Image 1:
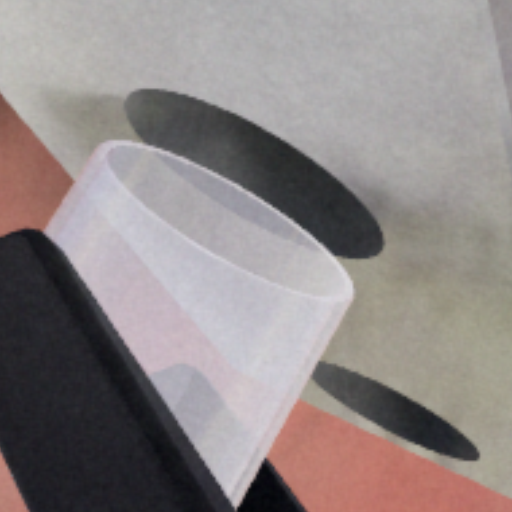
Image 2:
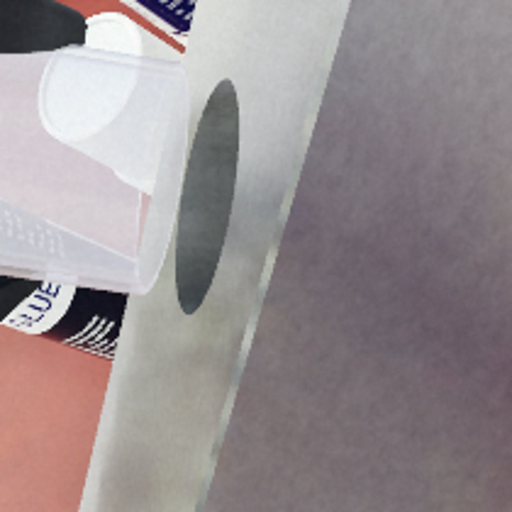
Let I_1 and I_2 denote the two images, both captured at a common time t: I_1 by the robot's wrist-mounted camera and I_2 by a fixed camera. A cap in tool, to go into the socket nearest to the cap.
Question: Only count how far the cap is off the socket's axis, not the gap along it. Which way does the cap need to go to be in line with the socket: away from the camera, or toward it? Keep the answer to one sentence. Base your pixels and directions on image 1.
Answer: It needs to go away from the camera.
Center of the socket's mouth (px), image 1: (253, 178)
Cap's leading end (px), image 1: (225, 224)
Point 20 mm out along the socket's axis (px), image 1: (136, 375)
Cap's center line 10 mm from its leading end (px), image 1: (166, 324)
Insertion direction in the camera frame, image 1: [0.47, -0.85, 0.25]
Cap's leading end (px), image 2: (160, 179)
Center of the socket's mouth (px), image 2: (204, 196)
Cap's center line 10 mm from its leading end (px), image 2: (68, 165)
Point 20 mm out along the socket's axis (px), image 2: (22, 167)
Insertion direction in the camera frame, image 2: [0.99, 0.15, 0.07]
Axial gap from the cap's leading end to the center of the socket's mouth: 5.3 mm
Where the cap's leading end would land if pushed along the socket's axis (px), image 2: (208, 187)
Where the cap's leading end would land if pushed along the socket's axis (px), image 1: (255, 173)
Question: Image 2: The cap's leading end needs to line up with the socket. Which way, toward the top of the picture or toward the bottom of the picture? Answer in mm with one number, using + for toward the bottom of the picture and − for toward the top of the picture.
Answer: 1.1
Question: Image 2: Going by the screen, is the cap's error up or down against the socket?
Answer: The error is up on the screen.
